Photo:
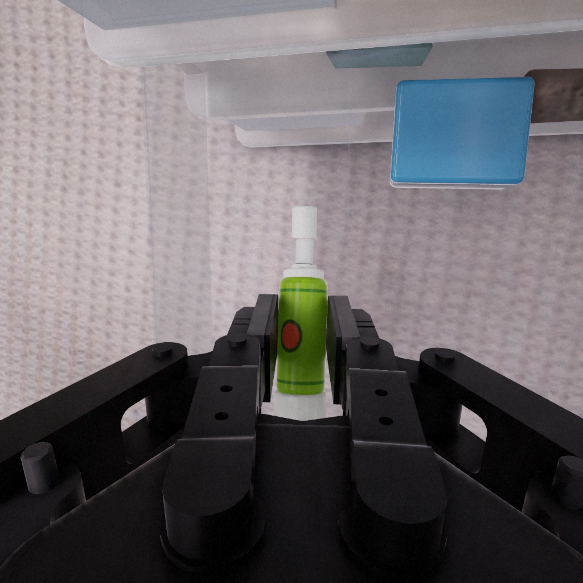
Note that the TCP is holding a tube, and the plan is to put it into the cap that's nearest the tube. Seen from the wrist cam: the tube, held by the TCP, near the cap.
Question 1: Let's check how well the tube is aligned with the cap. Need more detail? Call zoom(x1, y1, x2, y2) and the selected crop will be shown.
zoom(230, 200, 330, 300)
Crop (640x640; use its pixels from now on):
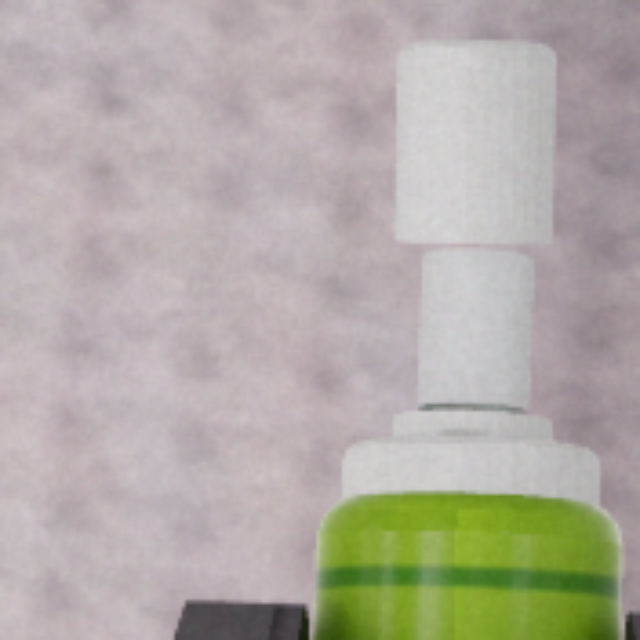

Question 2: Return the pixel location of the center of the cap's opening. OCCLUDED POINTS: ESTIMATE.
(473,241)

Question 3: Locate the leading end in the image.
(478,258)

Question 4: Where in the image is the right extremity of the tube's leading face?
(534,259)

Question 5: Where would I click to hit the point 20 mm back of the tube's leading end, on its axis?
(468,604)

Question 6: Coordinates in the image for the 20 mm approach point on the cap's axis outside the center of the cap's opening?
(467,581)

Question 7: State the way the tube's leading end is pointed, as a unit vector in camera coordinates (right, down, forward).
[0.03, -1.00, 0.06]

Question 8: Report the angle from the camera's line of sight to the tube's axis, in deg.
80.1°

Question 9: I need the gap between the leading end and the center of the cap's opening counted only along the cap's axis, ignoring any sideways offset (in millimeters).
1 mm

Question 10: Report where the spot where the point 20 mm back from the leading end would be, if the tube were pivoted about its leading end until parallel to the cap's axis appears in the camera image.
(472,600)

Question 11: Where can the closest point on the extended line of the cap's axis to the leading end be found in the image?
(472,257)

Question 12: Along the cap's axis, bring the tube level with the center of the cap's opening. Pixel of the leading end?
(478,242)

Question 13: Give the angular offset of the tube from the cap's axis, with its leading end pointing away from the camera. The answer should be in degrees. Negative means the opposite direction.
+11.5

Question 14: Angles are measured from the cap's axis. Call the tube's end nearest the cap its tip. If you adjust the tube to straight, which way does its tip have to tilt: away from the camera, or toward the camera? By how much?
Toward the camera, 11.5 degrees

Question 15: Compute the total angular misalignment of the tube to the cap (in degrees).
11.5°

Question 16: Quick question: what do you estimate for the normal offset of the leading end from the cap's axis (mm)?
2 mm
